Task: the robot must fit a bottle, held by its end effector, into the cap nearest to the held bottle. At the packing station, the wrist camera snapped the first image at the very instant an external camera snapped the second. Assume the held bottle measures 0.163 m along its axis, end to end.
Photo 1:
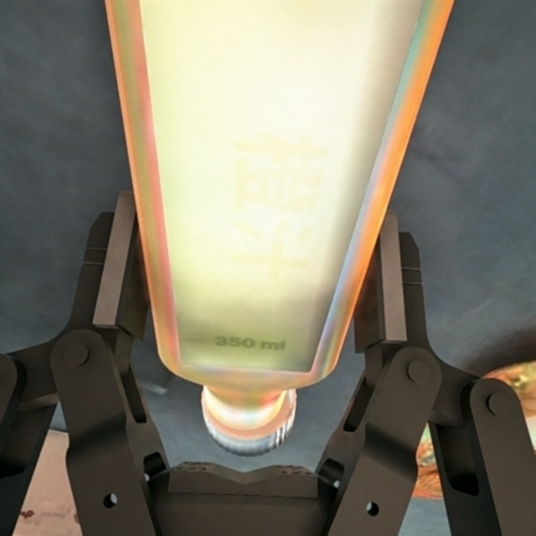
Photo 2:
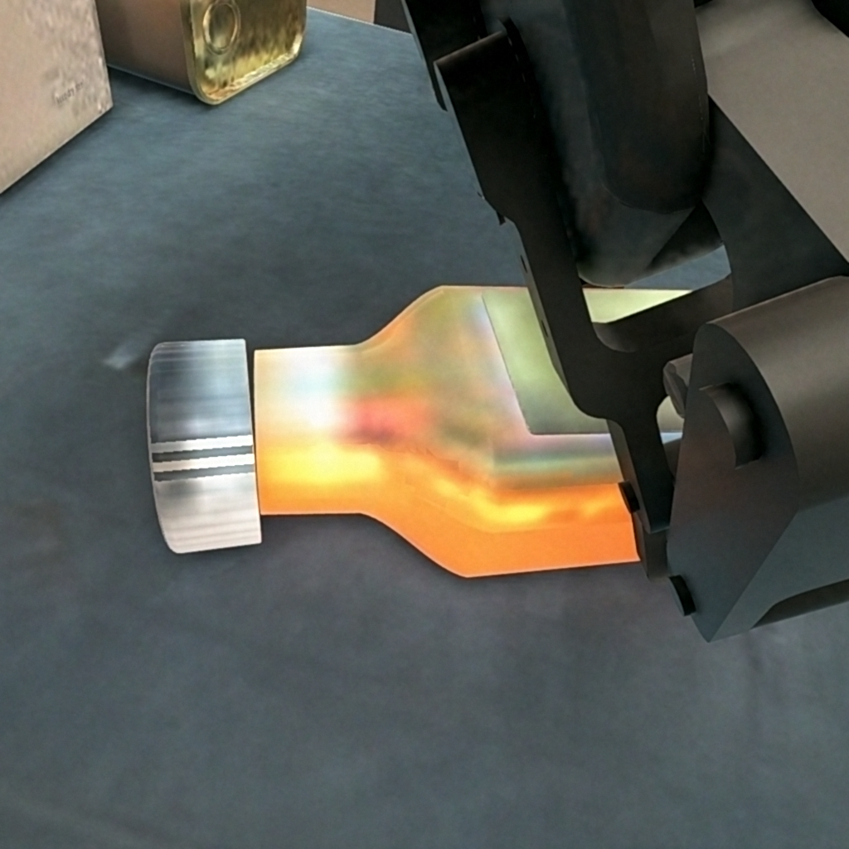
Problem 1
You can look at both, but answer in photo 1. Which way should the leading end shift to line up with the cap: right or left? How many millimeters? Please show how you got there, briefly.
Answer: Leading end at (244, 392), cap at (249, 394)
Gap along the axis ≈ 1.2 mm
Pushed straight in, it lands at (244, 394)
Its miss has a component of 4.4 px left
Scale that way ≈ 2.34 px/mm
Offset = 4.4 / 2.34 = 1.9 mm
Answer: Right, 1.9 mm

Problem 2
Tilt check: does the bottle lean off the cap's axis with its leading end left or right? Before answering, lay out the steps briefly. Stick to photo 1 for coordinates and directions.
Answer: Leading end at (244, 392)
50 mm back along its center line: (251, 312)
If it were straight, that would be at (242, 312)
The difference has a component of 8.9 px right
At about 2.91 px/mm, that's 8.9 / 2.91 = 3.1 mm
Its tail end leans asin(3.1 / 50) = 4° that way, so its leading end points left
Answer: Left

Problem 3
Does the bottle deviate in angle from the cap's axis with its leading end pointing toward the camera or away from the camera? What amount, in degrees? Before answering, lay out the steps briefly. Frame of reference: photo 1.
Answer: If it were straight, the bottle would be seen about 32° from end-on
It's seen about 32° from end-on
Its tail end leans 32 - 32 = 0°
Answer: 0°

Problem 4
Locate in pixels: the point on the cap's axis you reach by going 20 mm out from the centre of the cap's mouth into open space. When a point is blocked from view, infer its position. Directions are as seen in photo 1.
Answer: (248, 366)

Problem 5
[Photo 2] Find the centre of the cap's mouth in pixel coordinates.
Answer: (252, 440)

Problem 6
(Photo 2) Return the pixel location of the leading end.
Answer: (258, 432)

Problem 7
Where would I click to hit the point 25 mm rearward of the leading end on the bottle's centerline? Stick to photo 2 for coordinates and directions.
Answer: (380, 428)

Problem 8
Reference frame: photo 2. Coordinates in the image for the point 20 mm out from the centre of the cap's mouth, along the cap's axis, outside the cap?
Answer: (351, 432)

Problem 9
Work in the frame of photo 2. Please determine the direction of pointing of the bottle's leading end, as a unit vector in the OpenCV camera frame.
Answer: [-0.97, 0.03, -0.23]

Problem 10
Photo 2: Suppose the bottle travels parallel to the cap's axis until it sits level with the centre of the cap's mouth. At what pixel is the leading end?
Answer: (252, 432)
